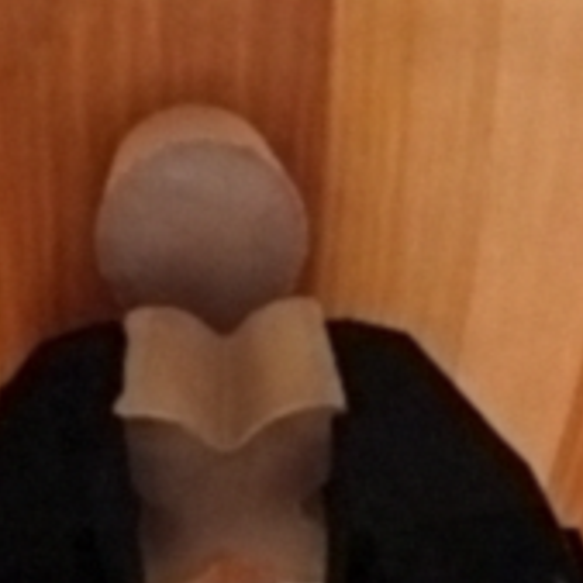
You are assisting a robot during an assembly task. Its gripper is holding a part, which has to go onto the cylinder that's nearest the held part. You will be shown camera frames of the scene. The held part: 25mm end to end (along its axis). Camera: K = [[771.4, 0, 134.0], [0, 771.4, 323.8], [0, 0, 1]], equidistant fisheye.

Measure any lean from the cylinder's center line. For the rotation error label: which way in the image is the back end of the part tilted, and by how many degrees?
Left, 4°
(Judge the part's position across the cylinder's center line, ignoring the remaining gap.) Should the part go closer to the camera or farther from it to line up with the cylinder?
Closer
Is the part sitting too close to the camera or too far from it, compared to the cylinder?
Too far
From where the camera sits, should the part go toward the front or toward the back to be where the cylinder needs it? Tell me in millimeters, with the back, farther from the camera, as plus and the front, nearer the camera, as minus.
-16.5 mm
